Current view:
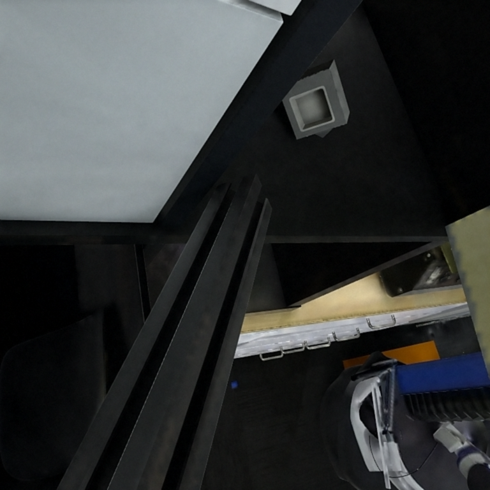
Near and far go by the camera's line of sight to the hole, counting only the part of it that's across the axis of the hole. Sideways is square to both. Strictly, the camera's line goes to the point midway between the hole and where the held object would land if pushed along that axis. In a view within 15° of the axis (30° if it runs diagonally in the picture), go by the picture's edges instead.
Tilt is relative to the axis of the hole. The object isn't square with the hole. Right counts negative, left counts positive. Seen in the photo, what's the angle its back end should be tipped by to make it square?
5°

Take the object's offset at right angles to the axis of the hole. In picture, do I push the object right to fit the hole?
Yes

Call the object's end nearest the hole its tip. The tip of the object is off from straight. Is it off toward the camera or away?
away
